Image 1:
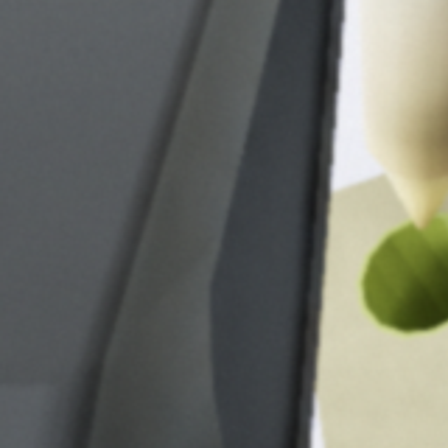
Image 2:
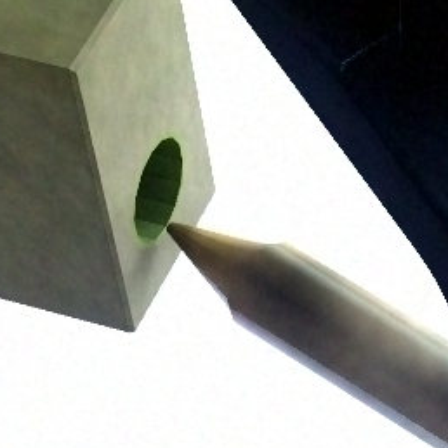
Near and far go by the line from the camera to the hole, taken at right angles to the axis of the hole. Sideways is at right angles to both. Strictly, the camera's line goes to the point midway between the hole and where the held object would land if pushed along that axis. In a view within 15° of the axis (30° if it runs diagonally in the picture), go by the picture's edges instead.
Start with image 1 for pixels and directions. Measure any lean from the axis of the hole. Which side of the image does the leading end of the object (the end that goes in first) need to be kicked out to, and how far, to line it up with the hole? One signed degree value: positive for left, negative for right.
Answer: -18°

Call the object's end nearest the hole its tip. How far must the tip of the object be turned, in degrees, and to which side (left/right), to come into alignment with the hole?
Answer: 18 degrees, right

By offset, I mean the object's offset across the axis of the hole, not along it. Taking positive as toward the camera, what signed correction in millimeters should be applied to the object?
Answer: +4 mm

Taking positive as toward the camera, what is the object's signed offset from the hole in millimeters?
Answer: -4 mm

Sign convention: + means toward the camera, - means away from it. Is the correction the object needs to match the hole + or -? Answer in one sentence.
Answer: The correction is +.

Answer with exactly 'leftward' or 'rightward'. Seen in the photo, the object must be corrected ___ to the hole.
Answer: leftward

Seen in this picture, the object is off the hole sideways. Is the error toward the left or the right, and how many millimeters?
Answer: Toward the right, 2 mm

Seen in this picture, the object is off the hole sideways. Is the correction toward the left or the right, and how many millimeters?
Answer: Toward the left, 2 mm
